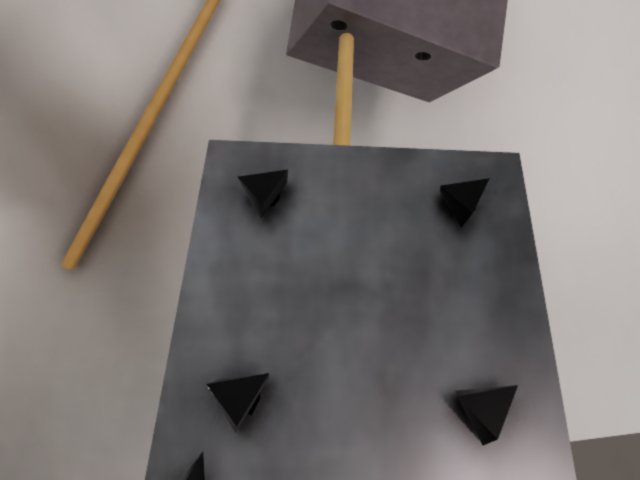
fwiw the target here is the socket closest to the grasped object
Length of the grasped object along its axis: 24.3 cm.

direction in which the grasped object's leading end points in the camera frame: [0.05, -0.98, 0.20]

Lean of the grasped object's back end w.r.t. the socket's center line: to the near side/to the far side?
near side

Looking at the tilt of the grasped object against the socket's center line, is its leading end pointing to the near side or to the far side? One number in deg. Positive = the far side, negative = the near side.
6.5
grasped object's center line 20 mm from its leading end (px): (344,91)
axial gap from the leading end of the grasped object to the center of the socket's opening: 0.0030 m
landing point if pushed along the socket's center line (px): (348,26)

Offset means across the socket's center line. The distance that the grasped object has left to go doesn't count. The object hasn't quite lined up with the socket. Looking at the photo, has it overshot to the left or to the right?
It has overshot to the right.
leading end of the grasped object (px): (346,35)
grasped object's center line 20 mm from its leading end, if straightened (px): (337,93)

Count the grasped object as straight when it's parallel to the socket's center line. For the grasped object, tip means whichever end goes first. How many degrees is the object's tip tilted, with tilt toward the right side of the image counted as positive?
-5.5°

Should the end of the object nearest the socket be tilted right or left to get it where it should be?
right
